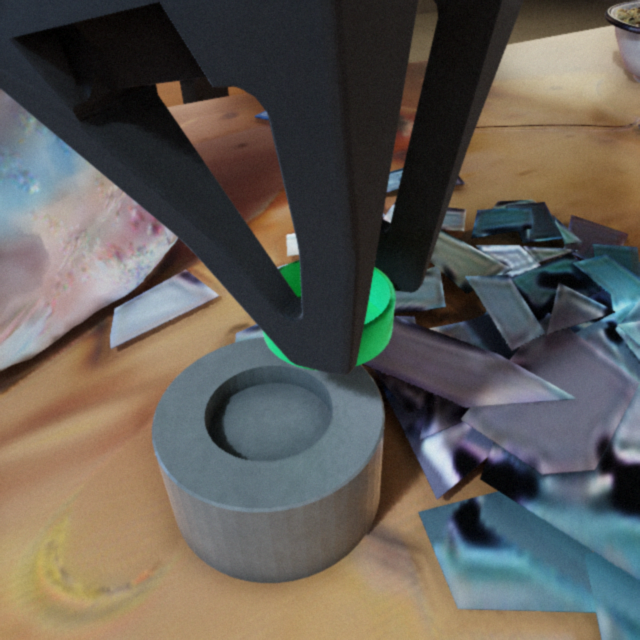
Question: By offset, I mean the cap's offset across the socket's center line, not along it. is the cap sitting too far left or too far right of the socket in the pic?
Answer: too far right
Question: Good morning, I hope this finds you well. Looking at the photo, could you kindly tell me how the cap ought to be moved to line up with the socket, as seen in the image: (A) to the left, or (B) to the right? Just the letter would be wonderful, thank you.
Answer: A
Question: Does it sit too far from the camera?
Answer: Yes.
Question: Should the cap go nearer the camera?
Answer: Yes
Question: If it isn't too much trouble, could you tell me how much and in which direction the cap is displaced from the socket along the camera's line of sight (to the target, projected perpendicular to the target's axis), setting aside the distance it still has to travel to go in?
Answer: 4.5 mm away from the camera
